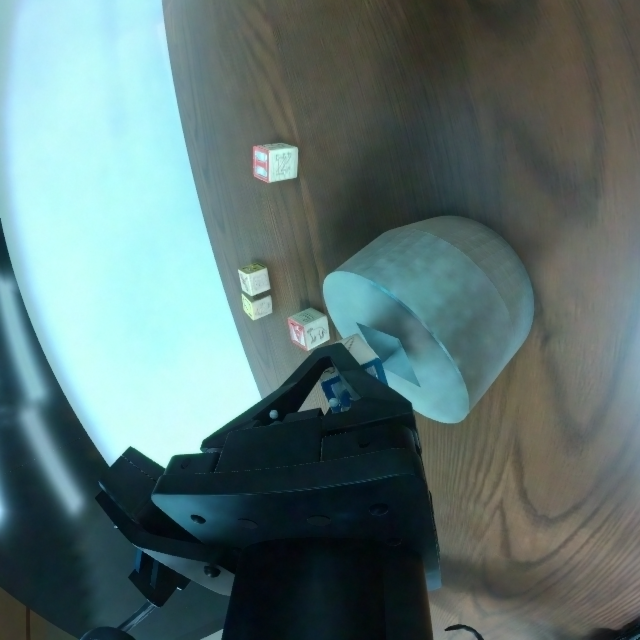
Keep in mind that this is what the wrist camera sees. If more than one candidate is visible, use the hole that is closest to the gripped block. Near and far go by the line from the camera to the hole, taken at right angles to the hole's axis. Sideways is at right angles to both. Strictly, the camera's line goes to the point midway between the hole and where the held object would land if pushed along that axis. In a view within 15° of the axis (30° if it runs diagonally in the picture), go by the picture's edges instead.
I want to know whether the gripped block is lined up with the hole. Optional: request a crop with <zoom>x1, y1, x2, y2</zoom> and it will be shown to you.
<zoom>280, 260, 470, 450</zoom>
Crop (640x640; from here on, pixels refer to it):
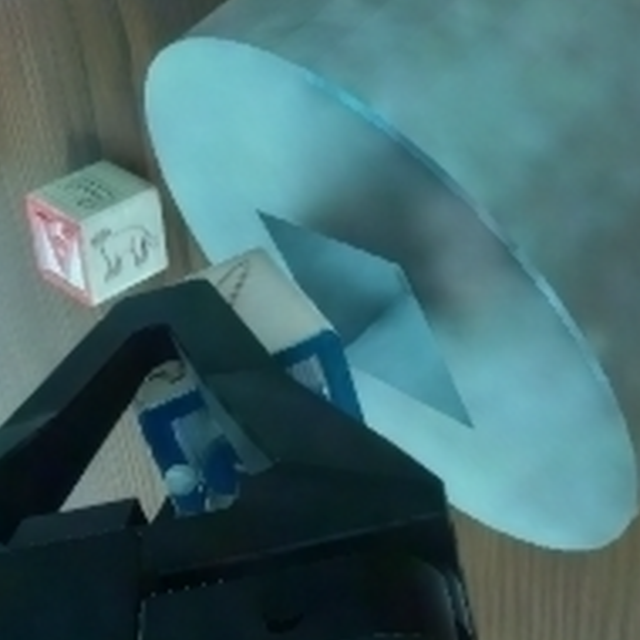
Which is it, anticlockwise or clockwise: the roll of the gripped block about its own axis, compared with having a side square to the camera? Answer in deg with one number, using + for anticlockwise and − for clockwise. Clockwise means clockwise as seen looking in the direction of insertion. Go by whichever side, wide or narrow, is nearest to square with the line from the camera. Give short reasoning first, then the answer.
Across its leading end, its midline runs from (299, 280) to (346, 429)
Square to the camera, that would run from (284, 272) to (363, 445)
So it's rolled about 35° clockwise
Answer: -35
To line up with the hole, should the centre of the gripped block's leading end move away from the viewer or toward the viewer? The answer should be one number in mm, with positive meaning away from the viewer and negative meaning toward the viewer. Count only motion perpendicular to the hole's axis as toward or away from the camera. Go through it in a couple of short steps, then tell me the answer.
Leading end at (324, 358), hole at (364, 318)
Gap along the axis ≈ 9.5 mm
Pushed straight in, it lands at (366, 318)
Its miss has a component of 0.8 px toward the viewer
Scale that way ≈ 2.17 px/mm
Offset = 0.8 / 2.17 = 0.4 mm
Answer: 0.4
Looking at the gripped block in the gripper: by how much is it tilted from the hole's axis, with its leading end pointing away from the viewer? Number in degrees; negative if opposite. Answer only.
-7
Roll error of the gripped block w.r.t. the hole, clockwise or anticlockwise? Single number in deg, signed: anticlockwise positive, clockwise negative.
1
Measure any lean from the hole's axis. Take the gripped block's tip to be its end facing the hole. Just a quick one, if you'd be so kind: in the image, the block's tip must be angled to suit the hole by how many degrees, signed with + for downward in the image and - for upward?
-18°
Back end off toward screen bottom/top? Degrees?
Toward screen top, 18°
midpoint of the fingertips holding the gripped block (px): (193, 389)
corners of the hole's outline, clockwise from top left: (255, 209), (400, 265), (475, 430), (337, 358)
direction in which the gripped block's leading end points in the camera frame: [0.92, -0.39, 0.07]
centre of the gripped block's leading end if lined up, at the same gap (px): (322, 358)
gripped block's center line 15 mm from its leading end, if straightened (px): (254, 424)
